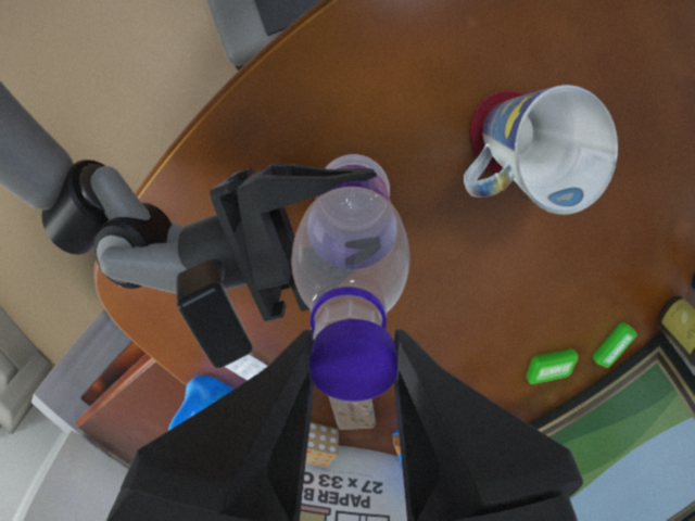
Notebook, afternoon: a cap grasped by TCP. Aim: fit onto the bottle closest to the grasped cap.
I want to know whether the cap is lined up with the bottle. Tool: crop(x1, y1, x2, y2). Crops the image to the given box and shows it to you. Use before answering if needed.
crop(290, 290, 430, 430)
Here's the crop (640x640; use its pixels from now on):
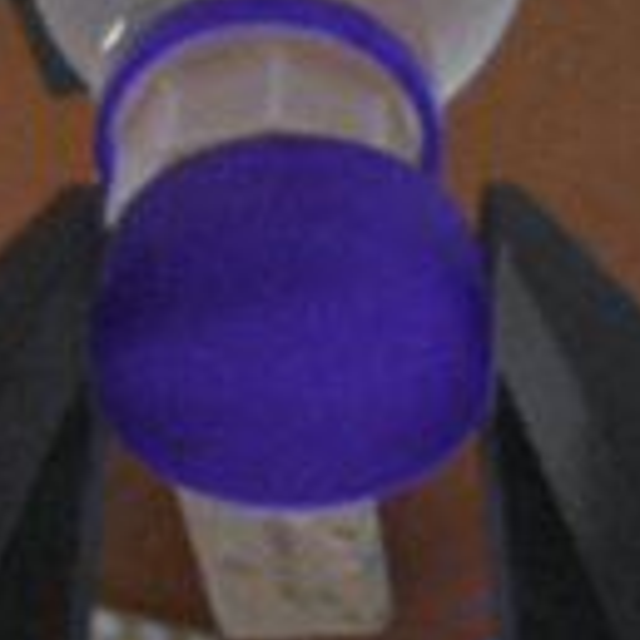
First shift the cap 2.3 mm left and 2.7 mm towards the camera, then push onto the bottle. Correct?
Not yet. Swing the cap's rear end 2° away from the camera, pivoting on its leading end. Then make that move, and guide it straight on.
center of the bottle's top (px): (263, 236)
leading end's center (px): (291, 284)
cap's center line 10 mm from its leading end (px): (291, 375)
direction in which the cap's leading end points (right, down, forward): [0.01, -0.43, 0.90]
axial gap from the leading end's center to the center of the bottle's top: 2.6 mm
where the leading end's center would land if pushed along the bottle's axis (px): (291, 262)
